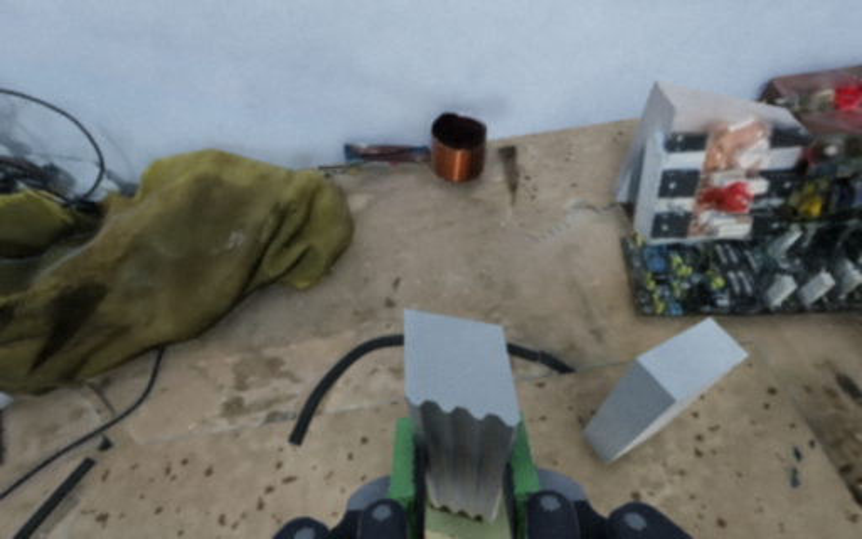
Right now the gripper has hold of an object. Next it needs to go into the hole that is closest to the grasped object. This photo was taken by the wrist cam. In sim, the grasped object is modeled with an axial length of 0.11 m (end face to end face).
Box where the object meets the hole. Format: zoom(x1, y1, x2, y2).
zoom(350, 279, 610, 539)
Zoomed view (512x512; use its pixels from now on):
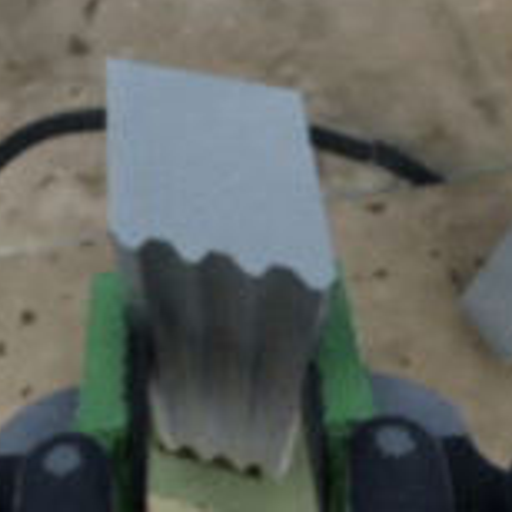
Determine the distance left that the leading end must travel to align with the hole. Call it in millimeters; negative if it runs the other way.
3.6
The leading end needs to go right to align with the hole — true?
no
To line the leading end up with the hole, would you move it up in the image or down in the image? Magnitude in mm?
up, 3.3 mm
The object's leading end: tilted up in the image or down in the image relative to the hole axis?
down
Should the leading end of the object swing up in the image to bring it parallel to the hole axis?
yes
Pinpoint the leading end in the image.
(215, 395)
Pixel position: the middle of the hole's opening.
(201, 397)
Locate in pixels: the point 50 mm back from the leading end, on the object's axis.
(212, 320)
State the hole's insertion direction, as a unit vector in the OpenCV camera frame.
[0.07, 0.59, 0.80]
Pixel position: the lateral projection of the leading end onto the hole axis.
(198, 380)
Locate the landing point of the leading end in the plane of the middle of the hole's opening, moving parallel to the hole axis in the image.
(216, 411)
